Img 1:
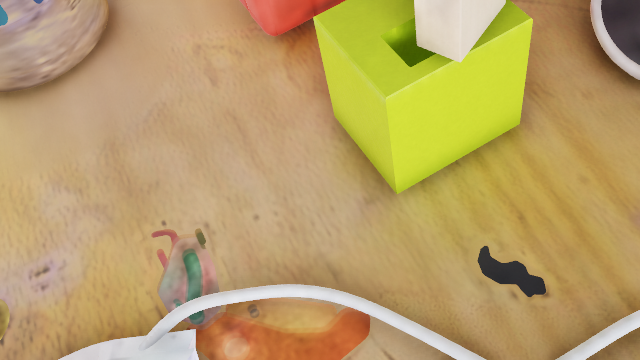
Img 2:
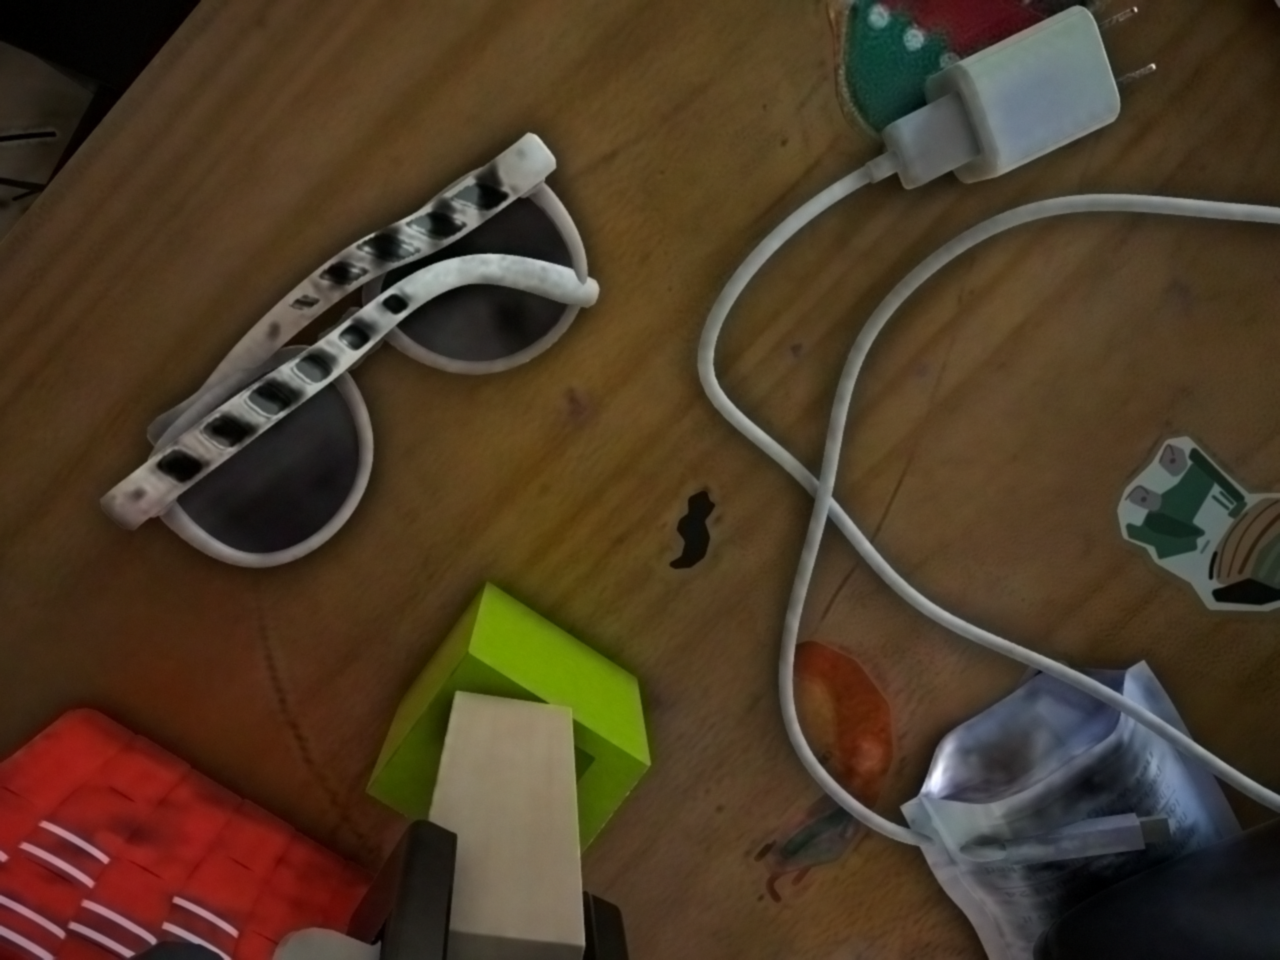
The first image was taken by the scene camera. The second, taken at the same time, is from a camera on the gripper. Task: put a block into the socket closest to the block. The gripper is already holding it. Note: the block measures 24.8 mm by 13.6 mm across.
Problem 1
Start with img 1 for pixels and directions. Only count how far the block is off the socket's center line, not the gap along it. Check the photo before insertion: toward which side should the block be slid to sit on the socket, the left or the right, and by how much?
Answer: The left, 7.2 mm

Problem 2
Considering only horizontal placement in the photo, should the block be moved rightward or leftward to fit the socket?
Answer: It should be moved leftward.

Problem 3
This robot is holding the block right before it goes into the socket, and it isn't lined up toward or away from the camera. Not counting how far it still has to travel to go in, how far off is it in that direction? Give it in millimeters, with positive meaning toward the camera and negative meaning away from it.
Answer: -1.1 mm

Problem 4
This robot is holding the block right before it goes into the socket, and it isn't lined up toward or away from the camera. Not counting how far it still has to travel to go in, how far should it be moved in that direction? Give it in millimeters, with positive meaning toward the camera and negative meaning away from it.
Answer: +1.1 mm

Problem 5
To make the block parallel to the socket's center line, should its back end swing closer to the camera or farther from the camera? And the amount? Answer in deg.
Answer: Farther, 1 deg

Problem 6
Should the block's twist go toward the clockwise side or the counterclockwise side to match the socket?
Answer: clockwise

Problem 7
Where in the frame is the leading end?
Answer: [461, 24]

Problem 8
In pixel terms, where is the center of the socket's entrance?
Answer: [434, 29]

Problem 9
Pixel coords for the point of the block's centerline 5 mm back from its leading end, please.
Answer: [461, 11]

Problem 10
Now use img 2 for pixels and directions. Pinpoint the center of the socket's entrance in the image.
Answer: [525, 753]

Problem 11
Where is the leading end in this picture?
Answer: [508, 727]

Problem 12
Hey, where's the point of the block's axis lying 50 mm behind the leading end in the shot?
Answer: [496, 870]

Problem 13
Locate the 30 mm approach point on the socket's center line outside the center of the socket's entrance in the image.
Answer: [518, 834]

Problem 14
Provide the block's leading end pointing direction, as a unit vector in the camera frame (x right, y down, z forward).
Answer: [-0.09, -0.21, 0.97]

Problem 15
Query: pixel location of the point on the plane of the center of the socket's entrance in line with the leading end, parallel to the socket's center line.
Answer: [508, 726]

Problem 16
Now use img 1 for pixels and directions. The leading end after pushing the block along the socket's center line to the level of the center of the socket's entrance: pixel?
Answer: [461, 25]

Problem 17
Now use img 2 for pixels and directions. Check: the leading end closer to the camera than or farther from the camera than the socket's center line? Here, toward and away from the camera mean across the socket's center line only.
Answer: Closer
